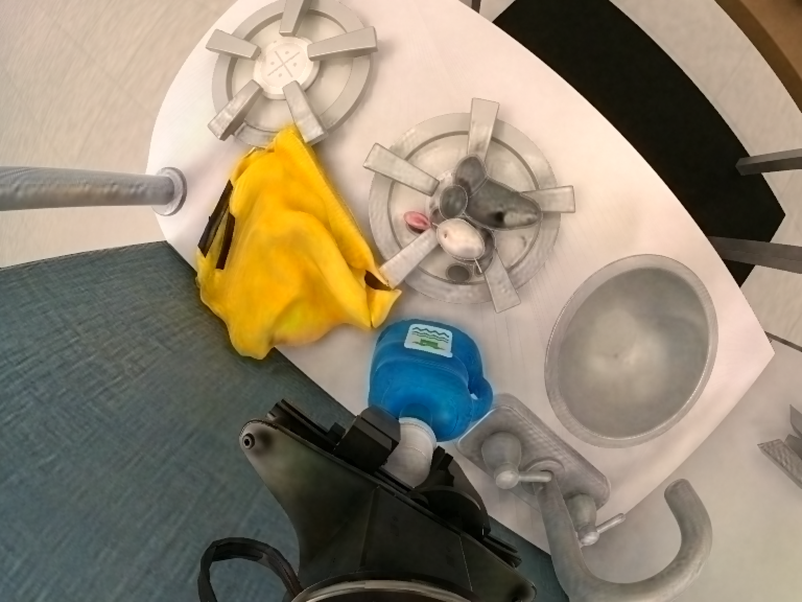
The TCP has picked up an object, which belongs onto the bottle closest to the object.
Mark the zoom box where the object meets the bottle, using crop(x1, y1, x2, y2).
crop(360, 380, 480, 500)
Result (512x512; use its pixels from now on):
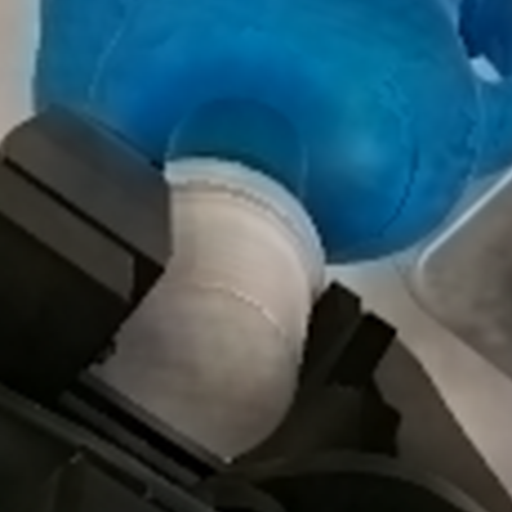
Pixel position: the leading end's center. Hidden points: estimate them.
[201, 269]
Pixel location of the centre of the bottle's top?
[228, 213]
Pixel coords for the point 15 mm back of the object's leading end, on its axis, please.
[195, 334]
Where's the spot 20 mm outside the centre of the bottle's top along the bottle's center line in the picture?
[209, 318]
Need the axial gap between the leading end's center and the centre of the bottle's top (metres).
0.0069
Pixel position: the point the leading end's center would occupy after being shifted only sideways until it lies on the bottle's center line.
[222, 247]
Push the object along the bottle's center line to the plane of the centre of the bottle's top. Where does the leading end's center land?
[208, 235]
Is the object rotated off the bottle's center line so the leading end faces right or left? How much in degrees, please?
2° left
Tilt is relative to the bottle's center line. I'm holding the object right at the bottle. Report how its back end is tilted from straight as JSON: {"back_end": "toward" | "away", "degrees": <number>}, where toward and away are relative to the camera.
{"back_end": "toward", "degrees": 9}
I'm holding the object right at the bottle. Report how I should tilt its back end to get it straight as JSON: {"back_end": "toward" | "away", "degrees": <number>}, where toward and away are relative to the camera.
{"back_end": "away", "degrees": 9}
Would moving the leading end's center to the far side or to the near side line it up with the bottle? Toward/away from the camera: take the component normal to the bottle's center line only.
Near side
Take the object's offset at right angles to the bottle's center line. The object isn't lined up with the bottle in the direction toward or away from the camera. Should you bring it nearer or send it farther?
Nearer
